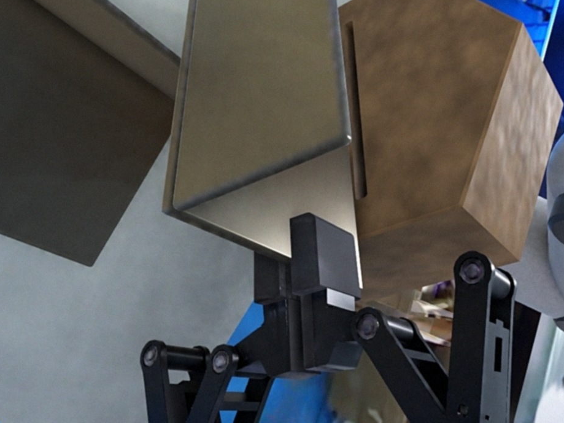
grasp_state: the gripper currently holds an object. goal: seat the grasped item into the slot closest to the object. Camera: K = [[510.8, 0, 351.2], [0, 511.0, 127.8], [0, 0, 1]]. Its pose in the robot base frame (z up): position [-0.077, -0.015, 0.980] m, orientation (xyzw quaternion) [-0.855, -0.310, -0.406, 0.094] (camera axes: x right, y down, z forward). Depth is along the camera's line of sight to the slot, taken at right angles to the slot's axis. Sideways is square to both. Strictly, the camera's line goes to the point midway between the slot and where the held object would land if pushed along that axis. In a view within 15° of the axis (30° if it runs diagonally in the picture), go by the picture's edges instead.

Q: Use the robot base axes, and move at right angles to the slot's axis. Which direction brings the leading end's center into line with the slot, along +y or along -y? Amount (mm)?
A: 27 mm +y

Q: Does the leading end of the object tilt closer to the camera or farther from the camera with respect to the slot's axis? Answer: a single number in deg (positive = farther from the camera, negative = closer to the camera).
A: +3

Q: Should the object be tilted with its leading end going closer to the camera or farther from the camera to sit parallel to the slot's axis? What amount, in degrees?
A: 3° closer

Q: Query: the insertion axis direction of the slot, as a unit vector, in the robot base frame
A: [0.99, 0.15, 0.00]
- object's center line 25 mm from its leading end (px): [302, 136]

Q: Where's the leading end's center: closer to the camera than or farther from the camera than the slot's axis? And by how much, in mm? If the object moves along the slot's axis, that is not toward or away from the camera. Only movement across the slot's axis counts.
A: 23 mm closer

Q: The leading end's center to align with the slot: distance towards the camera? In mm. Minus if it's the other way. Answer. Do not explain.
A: -23
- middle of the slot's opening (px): [353, 98]
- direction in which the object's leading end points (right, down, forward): [0.52, 0.45, 0.73]

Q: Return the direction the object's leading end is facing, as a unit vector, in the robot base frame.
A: [0.98, 0.18, -0.05]

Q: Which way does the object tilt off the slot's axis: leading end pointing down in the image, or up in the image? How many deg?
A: 0°

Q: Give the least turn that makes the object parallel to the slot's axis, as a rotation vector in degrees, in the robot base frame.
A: [0, -3, -2]
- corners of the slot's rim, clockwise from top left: [343, 24], [352, 20], [367, 196], [355, 200]

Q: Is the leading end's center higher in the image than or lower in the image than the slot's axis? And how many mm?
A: 20 mm lower

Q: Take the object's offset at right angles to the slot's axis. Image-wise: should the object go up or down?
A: Up
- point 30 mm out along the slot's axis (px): [303, 50]
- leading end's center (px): [347, 169]
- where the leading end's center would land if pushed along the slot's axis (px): [350, 172]
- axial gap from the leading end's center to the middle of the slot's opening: 2 mm

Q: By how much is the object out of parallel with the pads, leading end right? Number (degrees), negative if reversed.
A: 0
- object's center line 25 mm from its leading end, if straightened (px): [300, 133]
